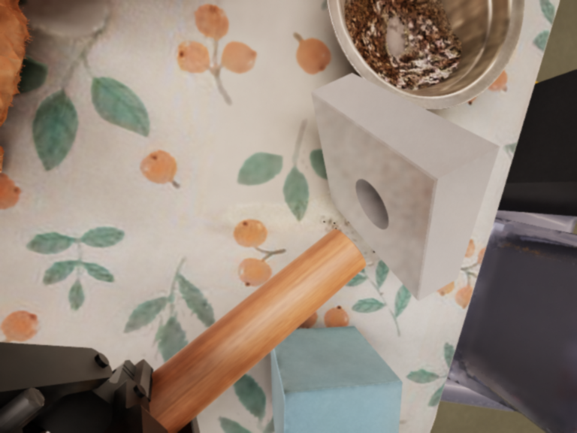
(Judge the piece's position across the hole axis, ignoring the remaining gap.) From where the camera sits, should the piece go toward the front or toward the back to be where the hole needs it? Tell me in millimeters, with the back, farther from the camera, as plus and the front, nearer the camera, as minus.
+2 mm
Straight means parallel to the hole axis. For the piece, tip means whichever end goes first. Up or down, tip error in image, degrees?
Up 11°
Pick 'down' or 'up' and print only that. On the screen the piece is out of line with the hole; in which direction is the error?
down
